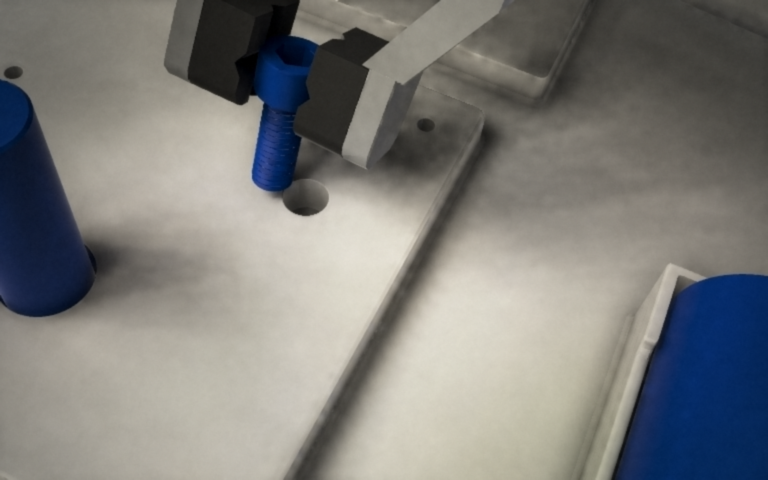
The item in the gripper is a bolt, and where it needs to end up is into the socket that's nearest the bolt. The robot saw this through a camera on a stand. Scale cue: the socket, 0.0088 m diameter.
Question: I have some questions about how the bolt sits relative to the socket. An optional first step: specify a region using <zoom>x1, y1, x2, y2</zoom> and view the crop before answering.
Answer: <zoom>180, 50, 390, 260</zoom>
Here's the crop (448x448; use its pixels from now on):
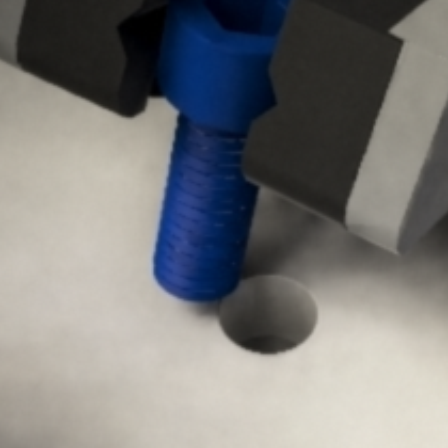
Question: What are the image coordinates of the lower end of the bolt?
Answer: (195, 273)
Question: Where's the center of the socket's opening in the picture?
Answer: (268, 313)
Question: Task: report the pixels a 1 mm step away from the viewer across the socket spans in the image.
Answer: 8.6
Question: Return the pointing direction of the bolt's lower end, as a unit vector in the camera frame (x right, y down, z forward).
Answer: [-0.24, 0.71, 0.66]
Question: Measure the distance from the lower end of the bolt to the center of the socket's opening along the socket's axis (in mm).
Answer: 2 mm
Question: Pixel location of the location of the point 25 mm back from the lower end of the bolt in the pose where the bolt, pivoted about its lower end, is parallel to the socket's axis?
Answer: (186, 76)
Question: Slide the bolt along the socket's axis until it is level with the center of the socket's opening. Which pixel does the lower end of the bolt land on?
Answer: (196, 286)
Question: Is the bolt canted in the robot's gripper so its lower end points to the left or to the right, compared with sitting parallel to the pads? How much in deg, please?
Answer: right, 1 degree
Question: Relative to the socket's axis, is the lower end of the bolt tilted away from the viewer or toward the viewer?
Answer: toward
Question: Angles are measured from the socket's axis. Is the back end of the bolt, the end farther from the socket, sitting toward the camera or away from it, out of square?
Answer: Away from it
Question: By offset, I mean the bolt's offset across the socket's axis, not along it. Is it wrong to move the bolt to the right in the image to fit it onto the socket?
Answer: No
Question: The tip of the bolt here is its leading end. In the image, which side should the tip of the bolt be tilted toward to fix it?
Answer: Right
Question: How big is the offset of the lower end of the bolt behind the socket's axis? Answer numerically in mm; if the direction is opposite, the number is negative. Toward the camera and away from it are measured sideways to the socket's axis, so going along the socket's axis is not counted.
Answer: 3
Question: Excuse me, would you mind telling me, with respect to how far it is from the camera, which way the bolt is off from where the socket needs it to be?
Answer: Too far from the camera
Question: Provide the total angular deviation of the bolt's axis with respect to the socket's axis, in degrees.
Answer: 15 degrees
